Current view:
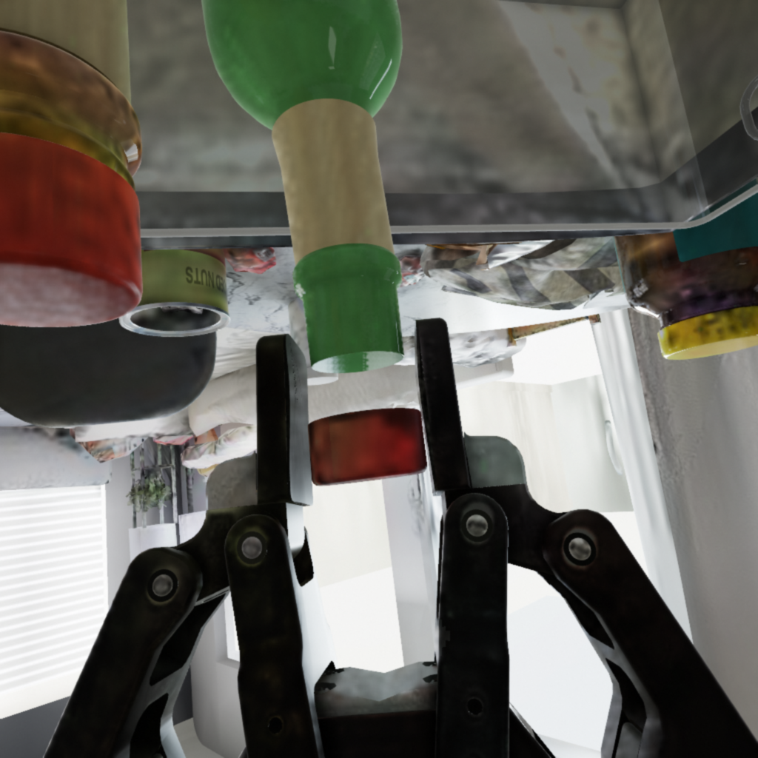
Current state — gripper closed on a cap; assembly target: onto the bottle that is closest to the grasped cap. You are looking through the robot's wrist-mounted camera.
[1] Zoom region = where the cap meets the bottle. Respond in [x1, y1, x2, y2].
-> [230, 290, 470, 530]
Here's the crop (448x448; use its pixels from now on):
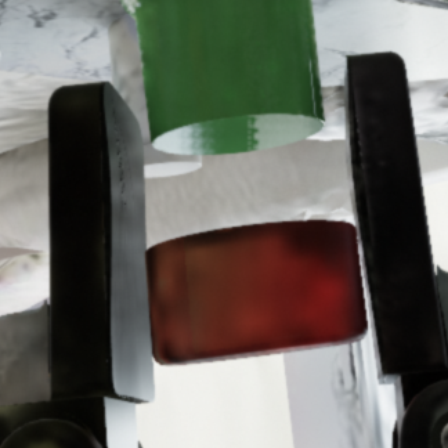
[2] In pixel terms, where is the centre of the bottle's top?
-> [239, 136]
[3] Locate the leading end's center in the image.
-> [250, 240]
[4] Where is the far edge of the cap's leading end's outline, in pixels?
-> [252, 253]
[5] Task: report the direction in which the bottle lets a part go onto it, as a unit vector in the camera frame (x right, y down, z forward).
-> [-0.12, -0.98, 0.18]
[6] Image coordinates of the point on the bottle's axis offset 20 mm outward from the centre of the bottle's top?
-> [257, 301]
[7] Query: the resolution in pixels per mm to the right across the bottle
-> 8.2
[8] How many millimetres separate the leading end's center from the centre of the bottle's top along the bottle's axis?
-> 13 mm
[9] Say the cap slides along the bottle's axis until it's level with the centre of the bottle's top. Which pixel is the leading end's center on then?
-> [238, 129]
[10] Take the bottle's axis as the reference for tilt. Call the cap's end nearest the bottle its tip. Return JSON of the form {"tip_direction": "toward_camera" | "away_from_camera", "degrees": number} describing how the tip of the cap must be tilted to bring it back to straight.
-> {"tip_direction": "toward_camera", "degrees": 2}
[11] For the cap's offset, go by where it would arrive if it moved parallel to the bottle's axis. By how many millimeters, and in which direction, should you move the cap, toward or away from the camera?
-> 4 mm away from the camera
